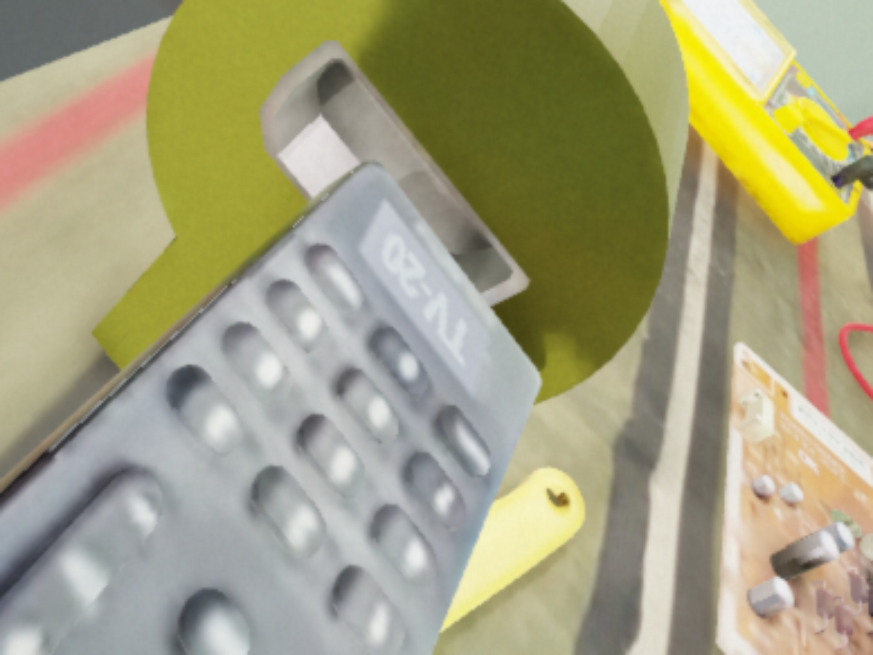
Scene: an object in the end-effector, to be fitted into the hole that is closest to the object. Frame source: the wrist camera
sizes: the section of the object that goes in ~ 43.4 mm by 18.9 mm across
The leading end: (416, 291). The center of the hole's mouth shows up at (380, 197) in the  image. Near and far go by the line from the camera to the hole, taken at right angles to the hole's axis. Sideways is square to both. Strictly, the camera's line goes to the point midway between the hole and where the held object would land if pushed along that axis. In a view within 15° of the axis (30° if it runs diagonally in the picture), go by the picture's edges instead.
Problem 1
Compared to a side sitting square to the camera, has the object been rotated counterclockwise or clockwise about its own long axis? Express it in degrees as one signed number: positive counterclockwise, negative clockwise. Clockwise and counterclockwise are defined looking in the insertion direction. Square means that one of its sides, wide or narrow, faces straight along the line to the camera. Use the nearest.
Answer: -21
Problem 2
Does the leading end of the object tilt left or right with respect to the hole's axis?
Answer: right
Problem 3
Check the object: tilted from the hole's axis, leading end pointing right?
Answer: yes
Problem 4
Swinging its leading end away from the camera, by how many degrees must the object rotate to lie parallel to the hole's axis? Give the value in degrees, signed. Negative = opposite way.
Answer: -1
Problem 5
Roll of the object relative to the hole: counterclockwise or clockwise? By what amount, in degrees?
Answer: 0°
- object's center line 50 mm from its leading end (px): (243, 538)
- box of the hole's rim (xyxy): [274, 58, 505, 308]
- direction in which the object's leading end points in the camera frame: [0.39, -0.36, 0.85]
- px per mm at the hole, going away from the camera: 4.6
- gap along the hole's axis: 17.6 mm
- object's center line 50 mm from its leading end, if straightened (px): (260, 559)
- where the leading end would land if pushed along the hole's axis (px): (450, 232)
